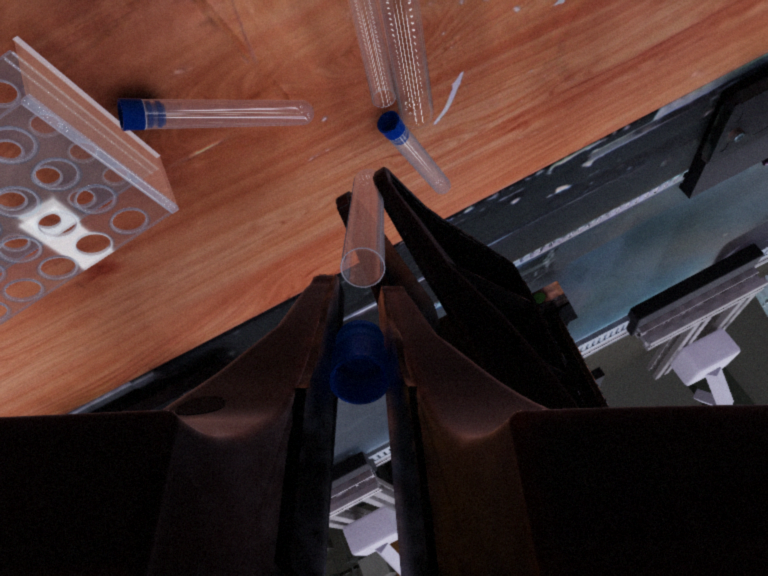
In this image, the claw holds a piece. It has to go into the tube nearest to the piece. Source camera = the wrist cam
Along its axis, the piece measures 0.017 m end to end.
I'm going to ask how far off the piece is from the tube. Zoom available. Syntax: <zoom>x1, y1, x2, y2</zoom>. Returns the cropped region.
<zoom>240, 230, 460, 450</zoom>
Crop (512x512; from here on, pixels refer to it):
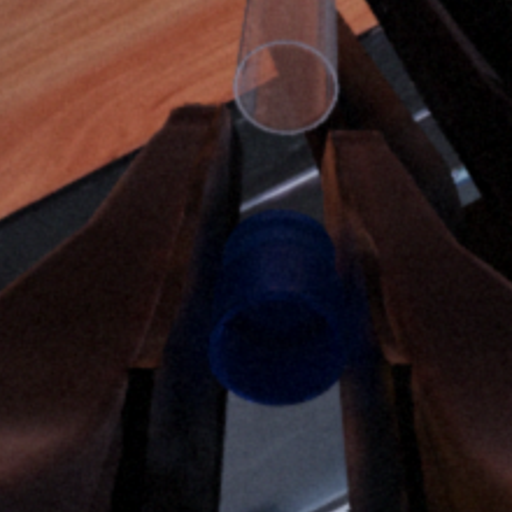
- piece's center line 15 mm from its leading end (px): (278, 339)
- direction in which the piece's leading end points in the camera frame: [-0.03, -0.48, 0.88]
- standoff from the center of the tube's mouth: 26.1 mm
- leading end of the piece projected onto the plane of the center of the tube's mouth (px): (287, 125)
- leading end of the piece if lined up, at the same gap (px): (277, 206)
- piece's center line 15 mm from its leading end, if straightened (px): (273, 338)

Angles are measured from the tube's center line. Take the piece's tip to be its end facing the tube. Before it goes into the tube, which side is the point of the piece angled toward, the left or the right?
It's angled toward the left.

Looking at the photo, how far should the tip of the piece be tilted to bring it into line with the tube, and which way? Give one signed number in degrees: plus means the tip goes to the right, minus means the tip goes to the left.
1.5°

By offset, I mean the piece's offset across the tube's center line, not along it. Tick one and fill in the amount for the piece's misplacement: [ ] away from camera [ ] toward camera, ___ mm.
Away from camera, 4.8 mm

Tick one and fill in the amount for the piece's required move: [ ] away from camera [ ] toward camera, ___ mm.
Toward camera, 4.8 mm
